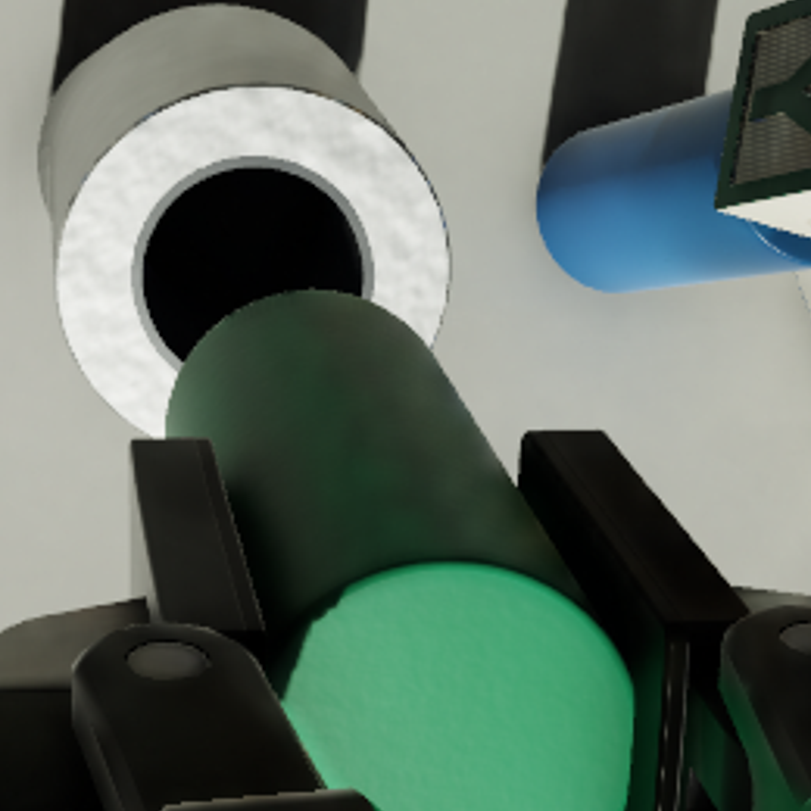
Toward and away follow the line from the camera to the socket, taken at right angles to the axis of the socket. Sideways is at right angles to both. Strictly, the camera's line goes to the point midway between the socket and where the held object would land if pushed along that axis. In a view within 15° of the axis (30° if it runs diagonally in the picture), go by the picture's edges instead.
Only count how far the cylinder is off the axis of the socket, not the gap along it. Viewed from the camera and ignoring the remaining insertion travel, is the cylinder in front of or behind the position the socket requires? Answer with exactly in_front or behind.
in_front
